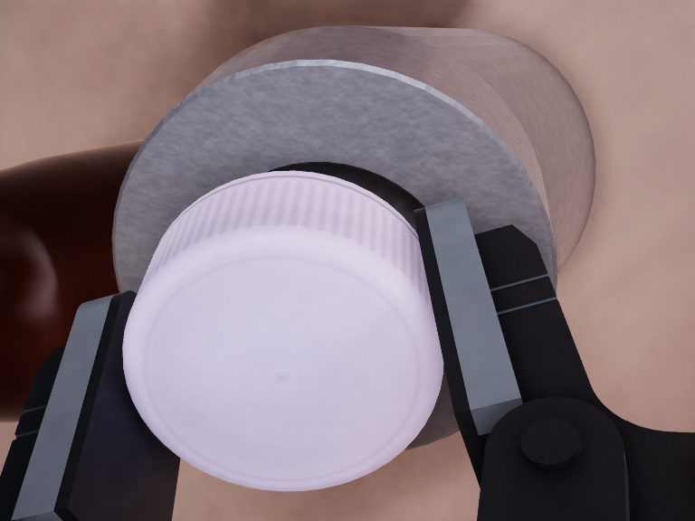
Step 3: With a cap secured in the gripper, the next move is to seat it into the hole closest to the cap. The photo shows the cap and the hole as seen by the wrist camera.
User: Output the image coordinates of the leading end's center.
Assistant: (294, 300)
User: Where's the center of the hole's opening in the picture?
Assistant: (327, 283)
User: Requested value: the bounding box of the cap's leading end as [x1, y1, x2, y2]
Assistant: [151, 166, 437, 413]
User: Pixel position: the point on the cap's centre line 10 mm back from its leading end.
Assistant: (290, 339)
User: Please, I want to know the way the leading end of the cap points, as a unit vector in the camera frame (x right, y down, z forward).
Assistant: [0.00, -0.48, 0.88]
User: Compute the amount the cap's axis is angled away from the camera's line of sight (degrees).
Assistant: 31
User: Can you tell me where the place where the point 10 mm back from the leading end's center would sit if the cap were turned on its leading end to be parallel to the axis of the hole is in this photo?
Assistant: (280, 338)
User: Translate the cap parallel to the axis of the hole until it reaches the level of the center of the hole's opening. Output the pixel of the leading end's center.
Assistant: (313, 251)
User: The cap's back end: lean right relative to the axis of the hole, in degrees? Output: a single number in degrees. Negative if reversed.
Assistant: 7
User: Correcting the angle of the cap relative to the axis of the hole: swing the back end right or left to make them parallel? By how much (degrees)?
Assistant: 7 degrees left
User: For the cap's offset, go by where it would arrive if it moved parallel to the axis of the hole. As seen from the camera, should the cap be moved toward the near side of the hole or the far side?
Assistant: far
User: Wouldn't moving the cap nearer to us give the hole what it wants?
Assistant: No
